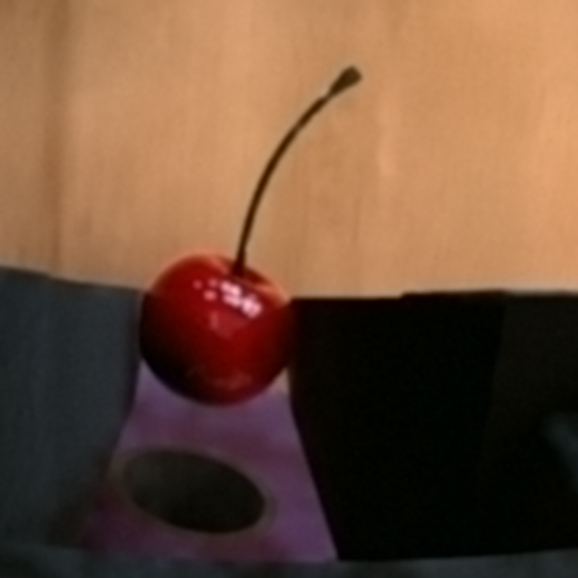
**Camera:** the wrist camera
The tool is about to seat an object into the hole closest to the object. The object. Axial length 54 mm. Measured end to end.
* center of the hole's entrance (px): (193, 489)
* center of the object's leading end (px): (187, 389)
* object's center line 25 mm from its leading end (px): (255, 242)
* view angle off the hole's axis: 61 deg
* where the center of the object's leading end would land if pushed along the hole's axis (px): (164, 491)
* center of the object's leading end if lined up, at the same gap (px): (217, 388)
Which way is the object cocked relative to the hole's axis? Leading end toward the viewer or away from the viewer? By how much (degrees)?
1 deg away
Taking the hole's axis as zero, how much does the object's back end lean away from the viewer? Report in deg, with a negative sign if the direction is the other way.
-1
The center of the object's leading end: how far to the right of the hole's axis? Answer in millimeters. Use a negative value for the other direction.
-4.4
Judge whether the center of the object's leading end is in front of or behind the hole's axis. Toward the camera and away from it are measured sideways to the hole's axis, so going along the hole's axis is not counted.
in front
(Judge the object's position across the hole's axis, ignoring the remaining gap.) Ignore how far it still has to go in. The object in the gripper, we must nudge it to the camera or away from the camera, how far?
Away from the camera, 3.1 mm.
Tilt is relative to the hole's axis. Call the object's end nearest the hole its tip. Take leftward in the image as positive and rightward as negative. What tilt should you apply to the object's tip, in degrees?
-11°
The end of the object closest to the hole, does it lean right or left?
It leans left.
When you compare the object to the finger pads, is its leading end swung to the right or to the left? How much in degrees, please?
20 deg left
